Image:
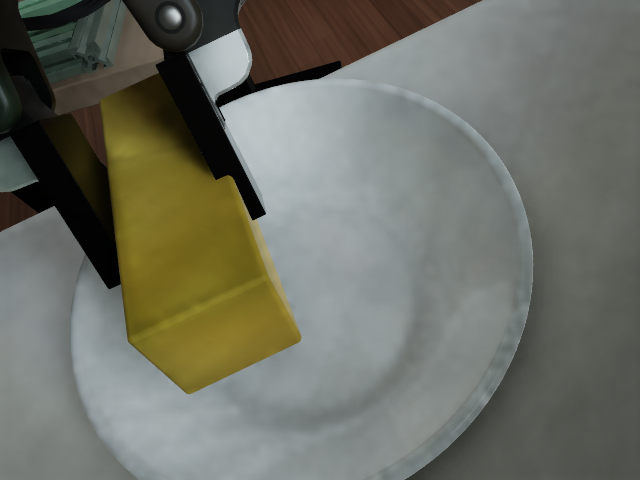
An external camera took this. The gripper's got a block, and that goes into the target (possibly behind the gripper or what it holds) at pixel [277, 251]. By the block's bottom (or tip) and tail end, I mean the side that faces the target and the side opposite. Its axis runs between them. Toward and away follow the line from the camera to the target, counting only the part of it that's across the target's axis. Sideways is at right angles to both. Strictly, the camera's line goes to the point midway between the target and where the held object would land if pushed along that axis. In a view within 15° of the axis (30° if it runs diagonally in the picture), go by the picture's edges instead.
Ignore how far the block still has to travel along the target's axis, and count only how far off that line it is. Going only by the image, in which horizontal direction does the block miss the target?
Leftward
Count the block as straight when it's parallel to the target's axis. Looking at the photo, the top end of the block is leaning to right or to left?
right
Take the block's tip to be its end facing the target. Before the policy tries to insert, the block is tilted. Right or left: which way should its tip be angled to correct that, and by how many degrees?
Right, 3 degrees
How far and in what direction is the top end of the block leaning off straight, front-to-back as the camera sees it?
3° away from the camera
